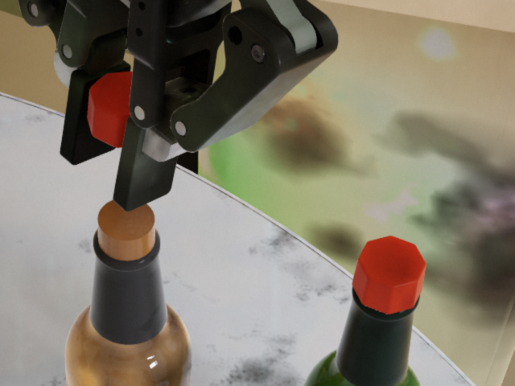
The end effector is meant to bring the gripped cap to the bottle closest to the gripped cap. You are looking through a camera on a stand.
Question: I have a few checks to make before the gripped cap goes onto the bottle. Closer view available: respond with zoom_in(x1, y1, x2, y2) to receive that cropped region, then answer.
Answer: zoom_in(0, 60, 210, 270)
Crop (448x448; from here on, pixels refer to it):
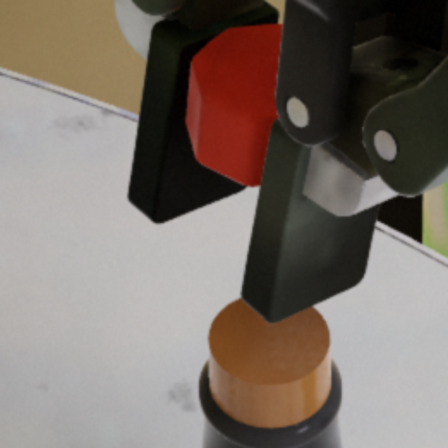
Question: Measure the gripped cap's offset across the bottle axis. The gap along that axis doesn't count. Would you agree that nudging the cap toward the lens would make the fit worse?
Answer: No
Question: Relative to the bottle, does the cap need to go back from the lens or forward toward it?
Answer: Forward toward the lens, 11 mm.
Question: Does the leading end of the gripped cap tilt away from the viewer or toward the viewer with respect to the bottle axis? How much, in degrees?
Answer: Toward, 3.0°
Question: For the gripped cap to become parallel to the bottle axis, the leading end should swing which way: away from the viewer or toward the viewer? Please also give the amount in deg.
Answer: Away, 3.0°
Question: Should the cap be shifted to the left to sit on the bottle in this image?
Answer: No
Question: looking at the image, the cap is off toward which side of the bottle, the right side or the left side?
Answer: the left side
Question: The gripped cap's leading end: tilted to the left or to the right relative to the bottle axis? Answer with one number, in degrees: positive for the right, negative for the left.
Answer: -2.9
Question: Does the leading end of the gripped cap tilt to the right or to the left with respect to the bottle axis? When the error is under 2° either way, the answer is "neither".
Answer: Left
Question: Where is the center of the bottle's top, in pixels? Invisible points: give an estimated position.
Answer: (269, 337)
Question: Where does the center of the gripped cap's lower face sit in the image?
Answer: (263, 135)
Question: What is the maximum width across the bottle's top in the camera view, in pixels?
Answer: 122 px
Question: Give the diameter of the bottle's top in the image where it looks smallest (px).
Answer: 93 px
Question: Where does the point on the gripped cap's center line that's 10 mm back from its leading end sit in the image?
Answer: (266, 88)
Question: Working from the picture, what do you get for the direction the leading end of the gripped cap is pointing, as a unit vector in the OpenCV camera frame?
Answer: [-0.11, 0.71, 0.70]
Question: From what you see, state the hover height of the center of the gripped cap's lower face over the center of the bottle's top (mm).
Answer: 36 mm
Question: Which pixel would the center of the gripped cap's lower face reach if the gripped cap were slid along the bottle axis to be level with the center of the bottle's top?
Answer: (264, 286)
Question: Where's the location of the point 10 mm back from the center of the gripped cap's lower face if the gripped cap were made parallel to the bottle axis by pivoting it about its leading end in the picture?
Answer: (262, 90)
